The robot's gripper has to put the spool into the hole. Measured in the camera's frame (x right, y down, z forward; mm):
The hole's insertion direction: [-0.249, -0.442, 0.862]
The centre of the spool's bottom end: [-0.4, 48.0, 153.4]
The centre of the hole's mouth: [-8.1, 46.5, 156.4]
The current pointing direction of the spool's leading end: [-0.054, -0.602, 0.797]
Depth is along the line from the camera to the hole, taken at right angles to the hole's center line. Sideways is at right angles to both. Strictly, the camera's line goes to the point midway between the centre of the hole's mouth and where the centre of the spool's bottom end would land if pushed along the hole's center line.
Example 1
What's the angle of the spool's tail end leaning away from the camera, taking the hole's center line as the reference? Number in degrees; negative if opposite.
7
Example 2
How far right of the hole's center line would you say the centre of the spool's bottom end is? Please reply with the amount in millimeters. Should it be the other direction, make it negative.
6.5
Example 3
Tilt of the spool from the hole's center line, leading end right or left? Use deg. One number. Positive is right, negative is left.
13
